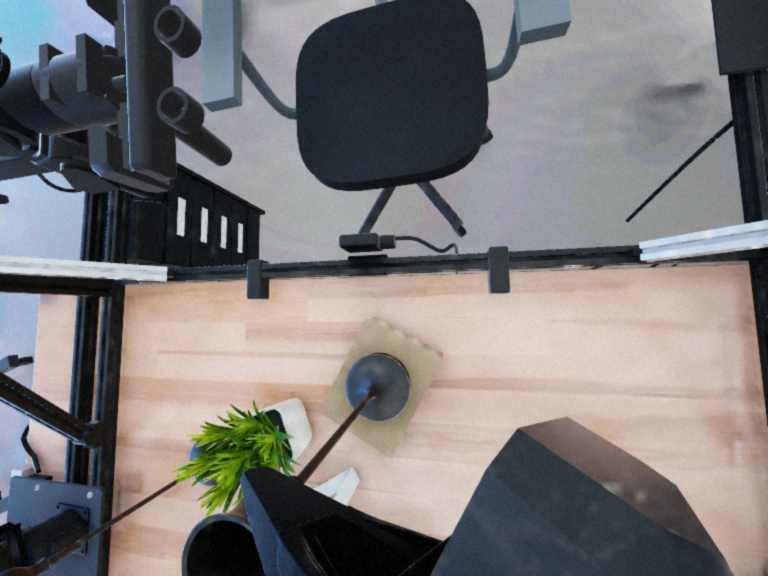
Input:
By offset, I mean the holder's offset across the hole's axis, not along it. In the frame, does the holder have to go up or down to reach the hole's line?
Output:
It has to go down in the frame.
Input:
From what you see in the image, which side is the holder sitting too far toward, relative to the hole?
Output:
The right
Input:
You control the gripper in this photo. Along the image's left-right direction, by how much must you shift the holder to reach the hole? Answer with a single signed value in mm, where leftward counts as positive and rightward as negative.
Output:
+3.5 mm
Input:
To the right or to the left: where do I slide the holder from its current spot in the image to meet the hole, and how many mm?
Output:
To the left, 3.5 mm
